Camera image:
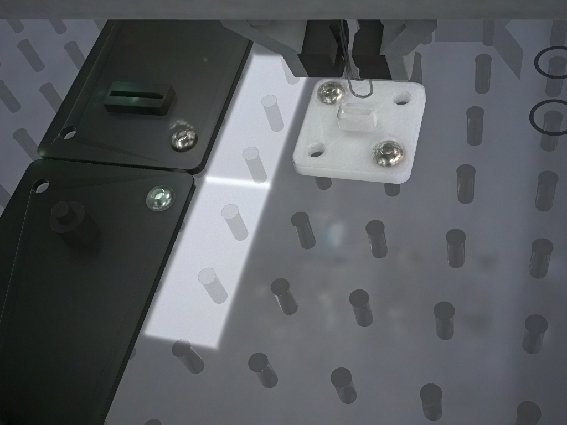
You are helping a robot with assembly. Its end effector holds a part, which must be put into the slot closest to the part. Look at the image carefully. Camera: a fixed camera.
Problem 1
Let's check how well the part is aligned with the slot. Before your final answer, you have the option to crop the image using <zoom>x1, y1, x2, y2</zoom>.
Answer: <zoom>300, 0, 430, 130</zoom>
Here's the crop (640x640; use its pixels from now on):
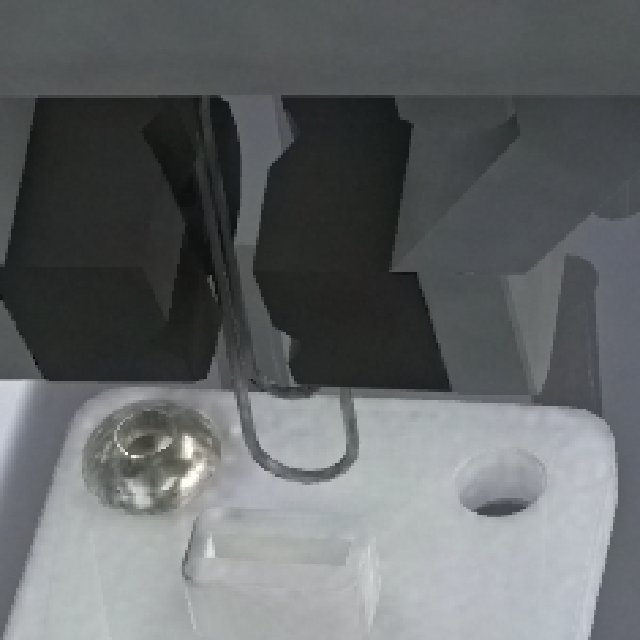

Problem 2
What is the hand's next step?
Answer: Shift the part 0.29 cm left and 0.17 cm to the far side. Then slide it straight in.

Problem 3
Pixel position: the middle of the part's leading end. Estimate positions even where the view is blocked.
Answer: (308, 482)

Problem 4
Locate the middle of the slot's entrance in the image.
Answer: (276, 547)

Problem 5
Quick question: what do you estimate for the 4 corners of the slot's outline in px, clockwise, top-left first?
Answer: (210, 530), (349, 538), (343, 564), (203, 555)

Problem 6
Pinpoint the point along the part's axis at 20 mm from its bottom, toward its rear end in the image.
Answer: (268, 252)

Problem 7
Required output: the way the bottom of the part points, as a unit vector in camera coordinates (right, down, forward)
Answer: [0.22, 0.57, 0.79]

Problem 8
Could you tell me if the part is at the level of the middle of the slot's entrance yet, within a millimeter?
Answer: No

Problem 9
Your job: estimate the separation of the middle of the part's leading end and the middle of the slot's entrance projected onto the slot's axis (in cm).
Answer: 0.75

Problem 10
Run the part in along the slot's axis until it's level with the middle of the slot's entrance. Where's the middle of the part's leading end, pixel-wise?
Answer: (321, 557)
